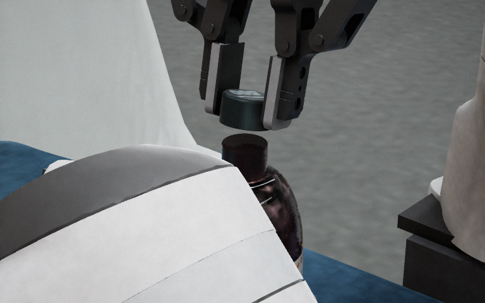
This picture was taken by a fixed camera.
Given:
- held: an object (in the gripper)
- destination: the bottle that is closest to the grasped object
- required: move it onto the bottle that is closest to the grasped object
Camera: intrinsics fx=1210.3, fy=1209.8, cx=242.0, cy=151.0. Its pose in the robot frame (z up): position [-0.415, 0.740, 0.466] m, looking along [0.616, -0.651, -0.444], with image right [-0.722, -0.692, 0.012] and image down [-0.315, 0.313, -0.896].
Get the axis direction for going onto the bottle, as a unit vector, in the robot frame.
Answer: [0.00, 0.00, -1.00]
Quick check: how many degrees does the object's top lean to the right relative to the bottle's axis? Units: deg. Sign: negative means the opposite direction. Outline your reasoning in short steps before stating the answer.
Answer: Bottom at [245, 124]
10 mm back along its center line: [248, 105]
If it were straight, that would be at [245, 106]
The difference has a component of 2.3 px to the right
At about 1.95 px/mm, that's 2.3 / 1.95 = 1.2 mm
Its top leans asin(1.2 / 10) = 7° that way, so its bottom points to the left
=> 7
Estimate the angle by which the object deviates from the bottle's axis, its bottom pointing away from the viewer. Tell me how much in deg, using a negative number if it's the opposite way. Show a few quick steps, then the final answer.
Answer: Bottom at [245, 124]
10 mm back along its center line: [248, 105]
If it were straight, that would be at [245, 106]
The difference has a component of 1.7 px away from the viewer
At about 0.8 px/mm, that's 1.7 / 0.8 = 2.1 mm
Its top leans asin(2.1 / 10) = 12° that way, so its bottom points toward the viewer
=> -12
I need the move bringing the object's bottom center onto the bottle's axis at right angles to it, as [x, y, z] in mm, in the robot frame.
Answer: [-0.1, 0.6, 0.0]
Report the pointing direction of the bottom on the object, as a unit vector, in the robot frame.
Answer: [-0.06, 0.23, -0.97]
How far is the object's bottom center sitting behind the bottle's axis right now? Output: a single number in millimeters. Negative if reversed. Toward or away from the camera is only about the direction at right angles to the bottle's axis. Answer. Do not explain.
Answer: 0.5
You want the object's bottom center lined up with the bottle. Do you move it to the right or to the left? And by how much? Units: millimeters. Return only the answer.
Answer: 0.4 mm left
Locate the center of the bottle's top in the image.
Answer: [244, 143]
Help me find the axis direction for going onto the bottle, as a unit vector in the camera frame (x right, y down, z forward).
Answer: [-0.01, 0.90, 0.44]
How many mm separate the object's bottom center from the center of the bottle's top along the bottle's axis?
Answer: 10.7 mm
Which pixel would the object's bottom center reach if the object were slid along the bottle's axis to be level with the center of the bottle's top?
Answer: [245, 142]
